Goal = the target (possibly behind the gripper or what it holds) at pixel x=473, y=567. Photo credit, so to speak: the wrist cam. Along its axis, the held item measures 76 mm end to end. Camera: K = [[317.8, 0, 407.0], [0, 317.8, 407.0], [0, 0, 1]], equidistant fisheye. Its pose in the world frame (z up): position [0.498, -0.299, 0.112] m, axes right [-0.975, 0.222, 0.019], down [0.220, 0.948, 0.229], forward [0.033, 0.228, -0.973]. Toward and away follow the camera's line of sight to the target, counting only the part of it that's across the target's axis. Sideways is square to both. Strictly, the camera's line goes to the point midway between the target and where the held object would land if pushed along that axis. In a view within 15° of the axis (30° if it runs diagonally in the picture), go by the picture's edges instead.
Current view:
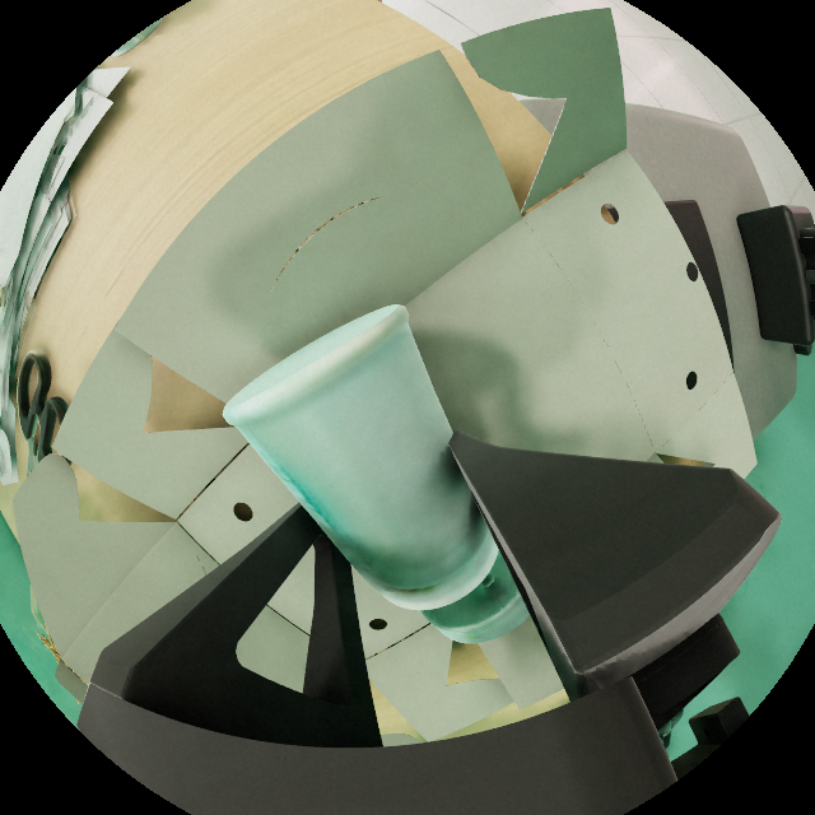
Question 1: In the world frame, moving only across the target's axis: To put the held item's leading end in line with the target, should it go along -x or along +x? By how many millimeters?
6 mm -x
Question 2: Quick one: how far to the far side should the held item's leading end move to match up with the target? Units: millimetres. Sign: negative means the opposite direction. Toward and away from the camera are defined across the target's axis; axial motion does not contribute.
-4
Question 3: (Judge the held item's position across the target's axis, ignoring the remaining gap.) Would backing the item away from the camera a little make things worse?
Yes
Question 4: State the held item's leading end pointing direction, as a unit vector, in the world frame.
[-0.22, 0.96, -0.17]
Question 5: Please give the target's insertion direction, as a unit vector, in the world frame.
[-0.44, 0.90, 0.00]
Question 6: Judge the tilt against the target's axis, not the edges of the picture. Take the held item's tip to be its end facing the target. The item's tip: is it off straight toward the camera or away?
Away, by 14°.
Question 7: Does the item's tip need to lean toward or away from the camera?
It needs to lean toward the camera.
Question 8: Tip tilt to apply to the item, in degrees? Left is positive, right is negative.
-8°
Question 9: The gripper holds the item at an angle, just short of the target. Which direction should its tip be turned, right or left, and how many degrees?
Right, 8 degrees
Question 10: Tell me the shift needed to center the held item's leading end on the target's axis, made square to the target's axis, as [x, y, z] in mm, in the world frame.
[-5.7, -2.8, 1.5]
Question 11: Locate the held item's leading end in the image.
(433, 550)
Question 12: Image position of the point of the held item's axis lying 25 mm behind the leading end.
(401, 503)
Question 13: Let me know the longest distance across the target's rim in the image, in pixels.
133
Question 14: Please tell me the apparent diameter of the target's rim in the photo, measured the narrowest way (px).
84
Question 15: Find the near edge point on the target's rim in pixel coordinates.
(511, 599)
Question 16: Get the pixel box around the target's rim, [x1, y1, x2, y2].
[420, 516, 534, 625]
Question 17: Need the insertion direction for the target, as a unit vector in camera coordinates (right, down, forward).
[0.63, 0.75, 0.19]
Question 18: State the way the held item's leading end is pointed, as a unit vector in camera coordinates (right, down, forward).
[0.43, 0.82, 0.38]
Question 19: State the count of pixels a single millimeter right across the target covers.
2.8
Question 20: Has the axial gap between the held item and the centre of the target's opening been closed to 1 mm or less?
No
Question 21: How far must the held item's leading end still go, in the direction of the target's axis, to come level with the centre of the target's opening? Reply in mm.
15 mm
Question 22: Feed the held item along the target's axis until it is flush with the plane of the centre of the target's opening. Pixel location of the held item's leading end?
(458, 573)
